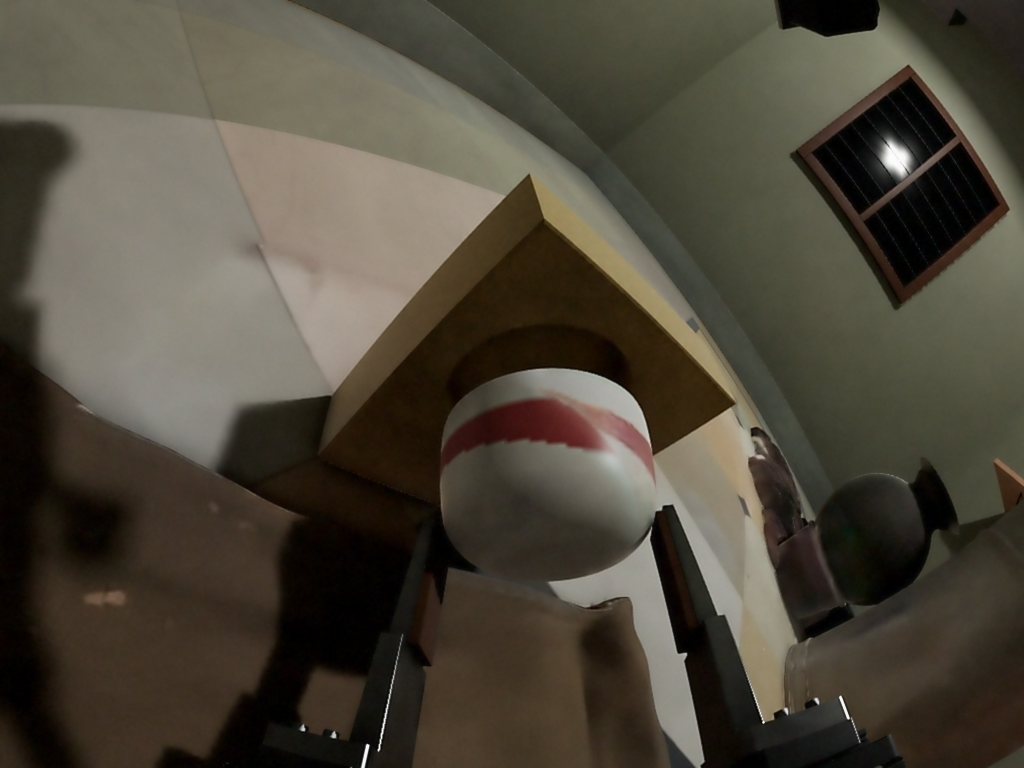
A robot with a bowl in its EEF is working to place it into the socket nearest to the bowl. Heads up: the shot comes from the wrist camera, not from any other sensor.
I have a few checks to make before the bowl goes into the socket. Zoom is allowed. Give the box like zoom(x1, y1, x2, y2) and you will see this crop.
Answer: zoom(390, 310, 740, 660)
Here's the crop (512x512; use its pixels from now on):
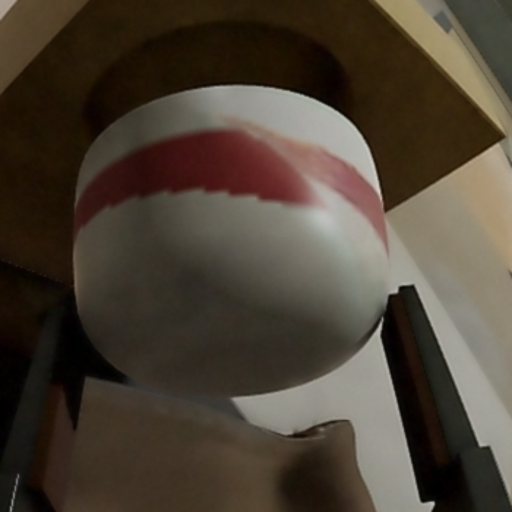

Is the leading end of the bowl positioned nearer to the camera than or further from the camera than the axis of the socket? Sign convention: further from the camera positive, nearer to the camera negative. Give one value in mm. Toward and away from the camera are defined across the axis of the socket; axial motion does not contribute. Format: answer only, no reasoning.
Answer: 0.5

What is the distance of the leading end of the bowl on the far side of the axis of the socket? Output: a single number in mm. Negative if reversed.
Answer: 0.5

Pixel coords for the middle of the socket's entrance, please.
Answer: (219, 128)

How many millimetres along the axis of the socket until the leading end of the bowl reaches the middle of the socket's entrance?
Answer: 20.7 mm

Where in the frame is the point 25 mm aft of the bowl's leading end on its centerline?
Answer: (232, 271)

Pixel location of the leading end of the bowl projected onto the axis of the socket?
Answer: (228, 187)

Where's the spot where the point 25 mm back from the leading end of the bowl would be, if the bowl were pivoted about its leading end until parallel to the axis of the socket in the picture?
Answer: (238, 271)

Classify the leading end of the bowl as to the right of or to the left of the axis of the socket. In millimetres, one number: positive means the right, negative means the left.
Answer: -0.6

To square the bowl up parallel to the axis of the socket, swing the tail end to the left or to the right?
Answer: right

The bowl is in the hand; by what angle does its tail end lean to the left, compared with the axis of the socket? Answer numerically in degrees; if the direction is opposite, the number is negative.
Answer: 3

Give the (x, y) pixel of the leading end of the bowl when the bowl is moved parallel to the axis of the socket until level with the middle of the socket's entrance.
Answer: (217, 130)

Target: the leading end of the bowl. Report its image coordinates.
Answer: (226, 188)
